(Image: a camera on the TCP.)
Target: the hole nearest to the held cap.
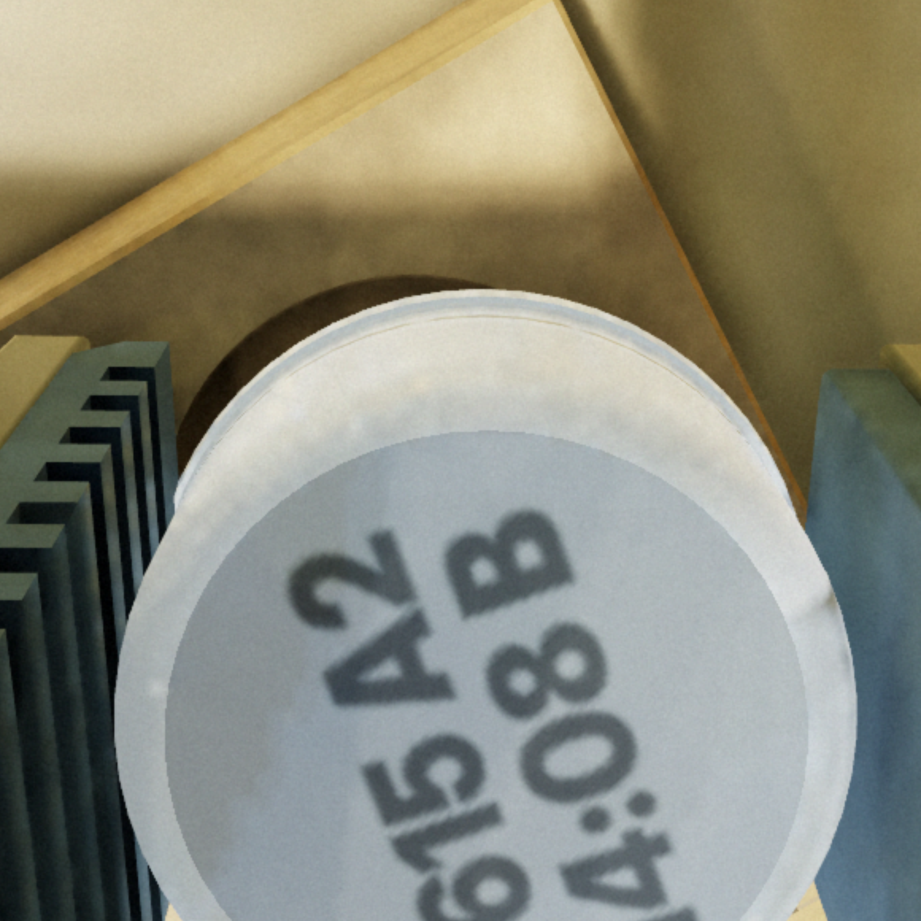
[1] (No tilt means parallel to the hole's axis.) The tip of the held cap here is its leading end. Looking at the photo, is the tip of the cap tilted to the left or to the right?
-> To the right.
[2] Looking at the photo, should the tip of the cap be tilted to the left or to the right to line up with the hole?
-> To the left.
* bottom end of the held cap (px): (481, 611)
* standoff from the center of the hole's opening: 29.5 mm
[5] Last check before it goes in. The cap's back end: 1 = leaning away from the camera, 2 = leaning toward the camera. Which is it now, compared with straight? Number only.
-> 2
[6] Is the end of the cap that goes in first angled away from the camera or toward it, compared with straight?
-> away
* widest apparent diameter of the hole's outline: 482 px
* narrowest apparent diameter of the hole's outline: 447 px
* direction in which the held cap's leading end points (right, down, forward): [-0.02, -0.26, 0.97]
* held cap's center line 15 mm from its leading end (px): (484, 709)
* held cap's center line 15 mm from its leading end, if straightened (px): (536, 759)
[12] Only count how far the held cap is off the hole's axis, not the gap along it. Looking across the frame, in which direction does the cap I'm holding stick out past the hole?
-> To the right.
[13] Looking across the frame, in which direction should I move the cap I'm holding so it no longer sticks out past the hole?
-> To the left.
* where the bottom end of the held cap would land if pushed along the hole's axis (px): (413, 429)
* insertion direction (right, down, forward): [-0.16, -0.40, 0.90]
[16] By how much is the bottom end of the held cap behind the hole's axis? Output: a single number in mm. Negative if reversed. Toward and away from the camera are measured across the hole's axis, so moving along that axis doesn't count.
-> -5.7
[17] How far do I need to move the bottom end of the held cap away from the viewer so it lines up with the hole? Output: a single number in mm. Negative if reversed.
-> 5.7
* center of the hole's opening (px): (409, 514)
